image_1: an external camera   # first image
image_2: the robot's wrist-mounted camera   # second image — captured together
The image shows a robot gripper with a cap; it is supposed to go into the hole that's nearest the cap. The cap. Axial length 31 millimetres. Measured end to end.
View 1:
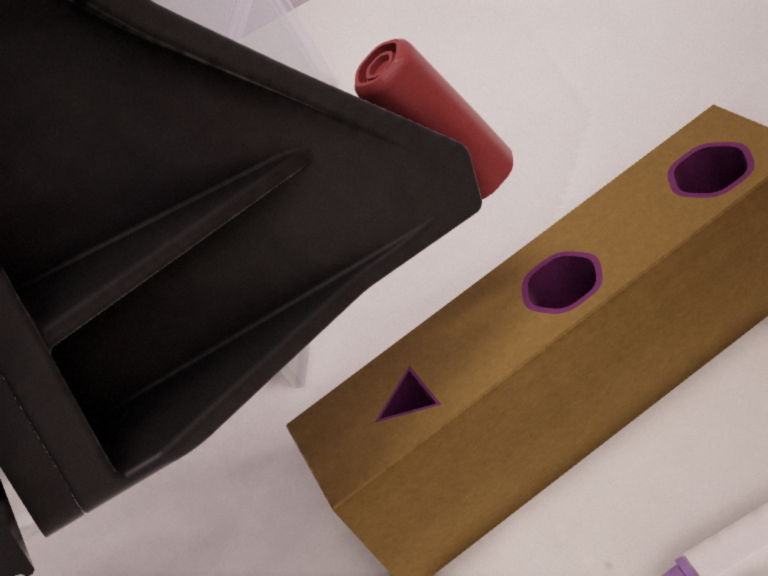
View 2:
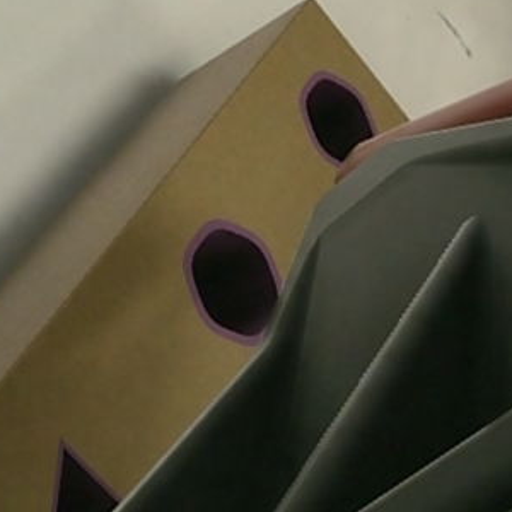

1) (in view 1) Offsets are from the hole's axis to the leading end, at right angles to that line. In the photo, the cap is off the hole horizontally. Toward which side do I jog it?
The right side
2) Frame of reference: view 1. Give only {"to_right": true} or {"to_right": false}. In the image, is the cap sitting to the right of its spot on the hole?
{"to_right": false}
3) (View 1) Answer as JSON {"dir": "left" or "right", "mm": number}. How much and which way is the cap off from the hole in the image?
{"dir": "left", "mm": 4}
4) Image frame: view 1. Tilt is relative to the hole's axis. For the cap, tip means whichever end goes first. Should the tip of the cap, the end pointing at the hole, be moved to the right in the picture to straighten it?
No
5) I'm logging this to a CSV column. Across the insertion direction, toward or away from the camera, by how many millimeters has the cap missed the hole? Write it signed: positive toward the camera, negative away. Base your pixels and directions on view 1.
-2
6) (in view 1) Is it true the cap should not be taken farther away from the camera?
Yes
